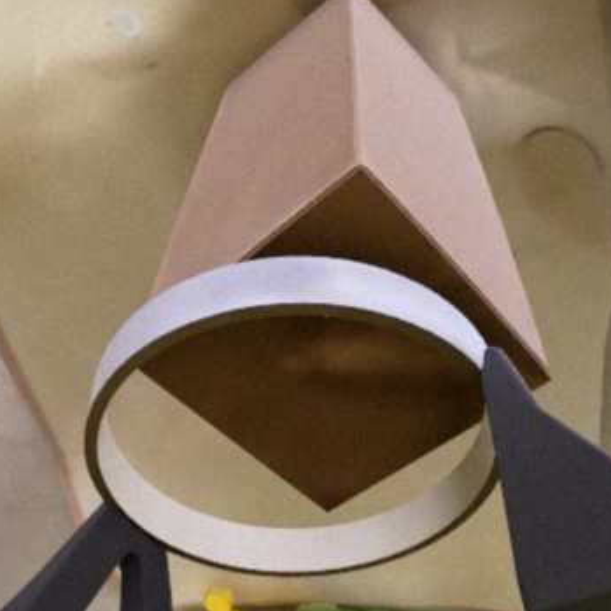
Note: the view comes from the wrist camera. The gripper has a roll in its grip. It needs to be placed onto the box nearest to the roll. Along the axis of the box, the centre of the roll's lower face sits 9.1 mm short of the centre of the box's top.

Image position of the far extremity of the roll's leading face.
(294, 535)
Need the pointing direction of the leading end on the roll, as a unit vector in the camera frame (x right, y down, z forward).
[-0.04, -0.80, 0.60]
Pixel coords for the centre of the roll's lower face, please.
(296, 421)
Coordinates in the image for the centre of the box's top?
(341, 368)
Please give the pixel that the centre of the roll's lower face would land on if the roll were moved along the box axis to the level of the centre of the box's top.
(298, 392)
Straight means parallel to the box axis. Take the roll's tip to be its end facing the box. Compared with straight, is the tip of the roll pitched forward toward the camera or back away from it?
The tip is pitched forward toward the camera.
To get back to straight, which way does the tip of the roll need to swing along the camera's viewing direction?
Away from the camera
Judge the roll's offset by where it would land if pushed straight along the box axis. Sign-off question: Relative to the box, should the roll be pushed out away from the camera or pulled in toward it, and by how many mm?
In toward the camera, 6.6 mm
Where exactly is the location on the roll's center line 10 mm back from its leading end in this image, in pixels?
(297, 460)
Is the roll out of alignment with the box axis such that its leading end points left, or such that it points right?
left
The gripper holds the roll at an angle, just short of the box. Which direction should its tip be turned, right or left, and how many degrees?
Right, 3.5 degrees
